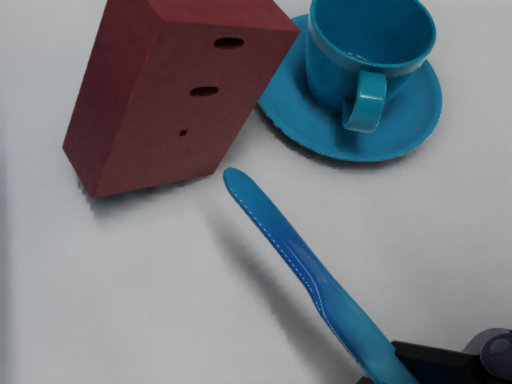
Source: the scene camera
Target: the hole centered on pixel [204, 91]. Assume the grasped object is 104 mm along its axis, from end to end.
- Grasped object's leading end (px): [227, 169]
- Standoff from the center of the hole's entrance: 30 mm
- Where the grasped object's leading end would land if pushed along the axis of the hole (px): [181, 106]
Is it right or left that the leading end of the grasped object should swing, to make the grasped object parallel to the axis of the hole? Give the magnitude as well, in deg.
3° right
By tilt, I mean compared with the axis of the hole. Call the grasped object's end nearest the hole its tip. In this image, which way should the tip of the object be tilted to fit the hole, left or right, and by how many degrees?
Right, 3 degrees
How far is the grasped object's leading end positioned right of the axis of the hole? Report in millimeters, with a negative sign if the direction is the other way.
-9
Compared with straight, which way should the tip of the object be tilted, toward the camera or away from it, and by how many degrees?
Away from the camera, 13°
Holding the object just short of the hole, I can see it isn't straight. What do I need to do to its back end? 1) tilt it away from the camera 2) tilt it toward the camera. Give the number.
2
